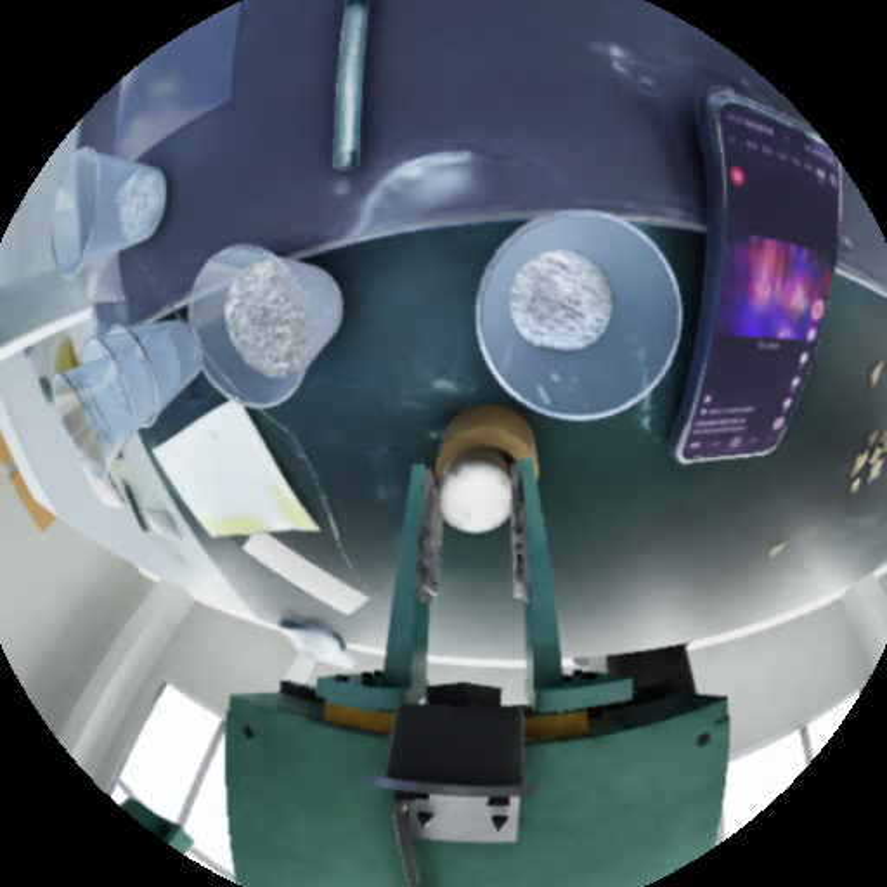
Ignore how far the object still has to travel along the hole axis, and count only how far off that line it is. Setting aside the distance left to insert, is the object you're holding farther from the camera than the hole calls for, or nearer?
Nearer
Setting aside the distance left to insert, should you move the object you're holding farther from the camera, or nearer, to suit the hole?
Farther
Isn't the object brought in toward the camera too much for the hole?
Yes
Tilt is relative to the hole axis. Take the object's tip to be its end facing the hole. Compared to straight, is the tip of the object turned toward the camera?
No
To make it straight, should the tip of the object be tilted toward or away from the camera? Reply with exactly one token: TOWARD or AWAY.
TOWARD
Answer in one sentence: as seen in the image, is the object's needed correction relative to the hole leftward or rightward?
Its needed correction is rightward.
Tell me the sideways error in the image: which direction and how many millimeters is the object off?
Left, 4.2 mm
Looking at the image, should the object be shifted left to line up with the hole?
No
